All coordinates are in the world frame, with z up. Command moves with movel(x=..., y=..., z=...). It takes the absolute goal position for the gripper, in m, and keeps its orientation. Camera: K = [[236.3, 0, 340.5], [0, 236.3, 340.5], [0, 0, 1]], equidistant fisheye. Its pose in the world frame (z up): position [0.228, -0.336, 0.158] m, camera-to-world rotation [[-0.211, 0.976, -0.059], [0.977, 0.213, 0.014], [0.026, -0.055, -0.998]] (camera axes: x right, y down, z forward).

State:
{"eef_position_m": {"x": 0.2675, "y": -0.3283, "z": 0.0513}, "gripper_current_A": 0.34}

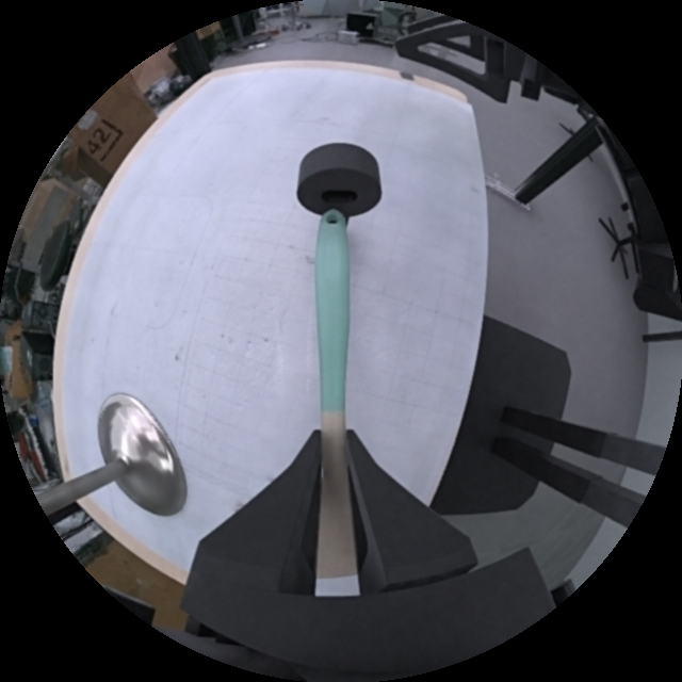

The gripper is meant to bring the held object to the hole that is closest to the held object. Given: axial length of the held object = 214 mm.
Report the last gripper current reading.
0.34 A
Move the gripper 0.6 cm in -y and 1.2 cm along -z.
movel(x=0.2675, y=-0.3343, z=0.0393)
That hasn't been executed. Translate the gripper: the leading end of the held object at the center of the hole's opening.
movel(x=0.2628, y=-0.3259, z=0.0615)
